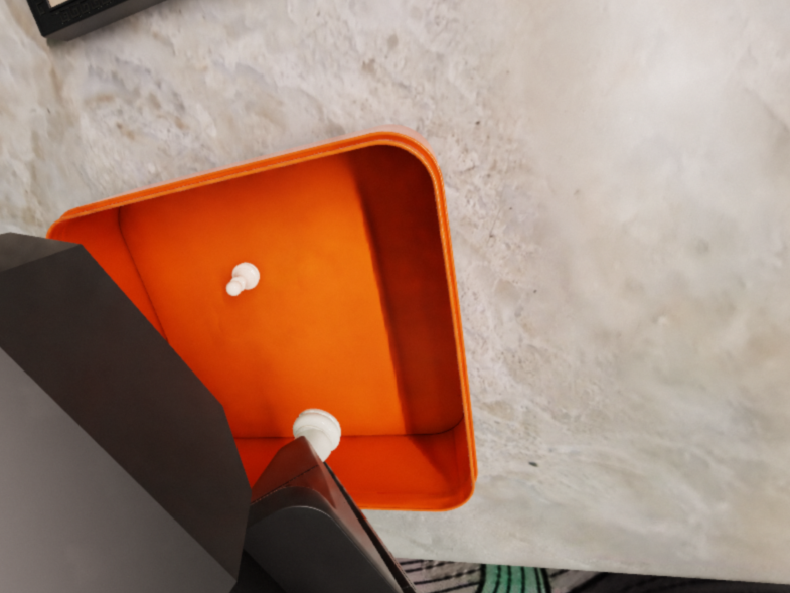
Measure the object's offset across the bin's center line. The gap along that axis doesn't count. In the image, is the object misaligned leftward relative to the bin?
No

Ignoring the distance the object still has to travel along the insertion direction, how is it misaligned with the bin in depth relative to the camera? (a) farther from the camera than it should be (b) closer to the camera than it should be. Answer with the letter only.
b

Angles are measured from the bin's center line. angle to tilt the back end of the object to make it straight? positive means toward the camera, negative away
+5°

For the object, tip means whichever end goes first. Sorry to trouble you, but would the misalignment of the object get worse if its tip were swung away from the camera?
No

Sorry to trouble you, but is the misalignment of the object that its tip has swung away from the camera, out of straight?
No
